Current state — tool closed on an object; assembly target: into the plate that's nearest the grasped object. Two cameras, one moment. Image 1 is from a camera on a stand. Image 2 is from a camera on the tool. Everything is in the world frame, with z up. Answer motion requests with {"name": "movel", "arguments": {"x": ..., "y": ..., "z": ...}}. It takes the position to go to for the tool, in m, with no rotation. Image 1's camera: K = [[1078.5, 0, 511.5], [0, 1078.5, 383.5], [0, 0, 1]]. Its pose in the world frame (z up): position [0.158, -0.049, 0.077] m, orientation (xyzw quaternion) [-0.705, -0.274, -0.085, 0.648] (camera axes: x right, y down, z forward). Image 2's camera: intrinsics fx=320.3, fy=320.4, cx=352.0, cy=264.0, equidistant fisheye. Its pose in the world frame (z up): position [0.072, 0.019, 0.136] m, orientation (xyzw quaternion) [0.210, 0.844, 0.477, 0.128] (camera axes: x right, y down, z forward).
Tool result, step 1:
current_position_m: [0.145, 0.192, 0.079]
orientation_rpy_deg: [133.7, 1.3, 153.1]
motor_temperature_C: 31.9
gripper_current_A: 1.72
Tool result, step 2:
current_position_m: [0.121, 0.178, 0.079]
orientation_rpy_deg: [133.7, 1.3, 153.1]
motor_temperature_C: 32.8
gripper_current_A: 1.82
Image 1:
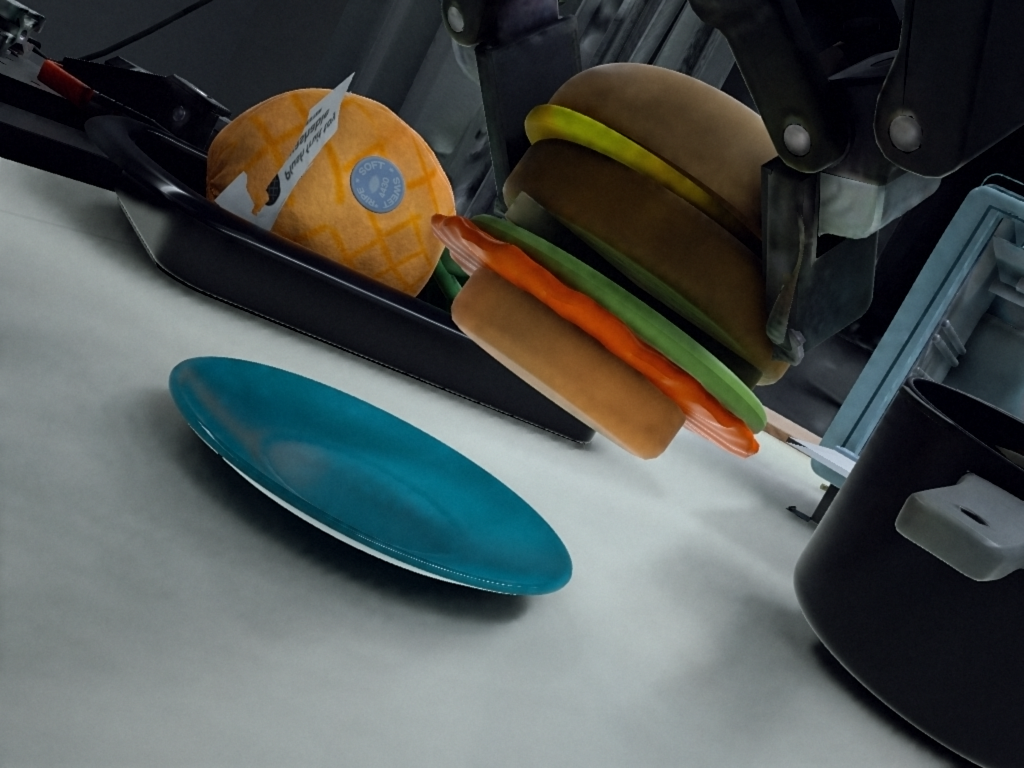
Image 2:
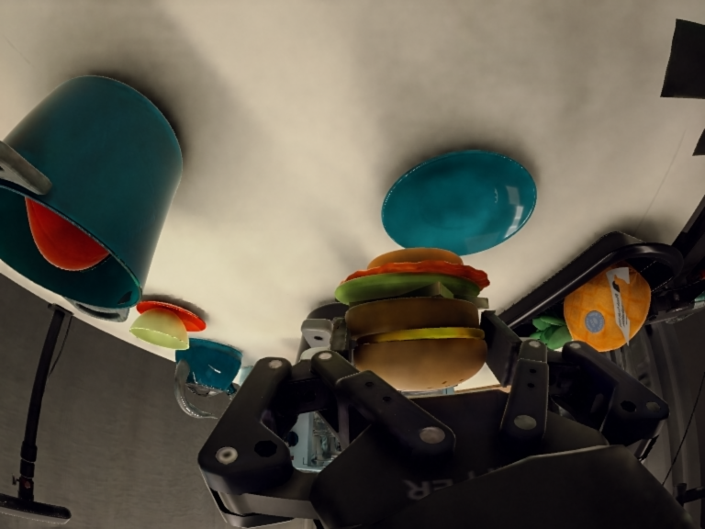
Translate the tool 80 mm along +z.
{"name": "movel", "arguments": {"x": 0.121, "y": 0.178, "z": 0.159}}
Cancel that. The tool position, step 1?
[0.145, 0.192, 0.079]
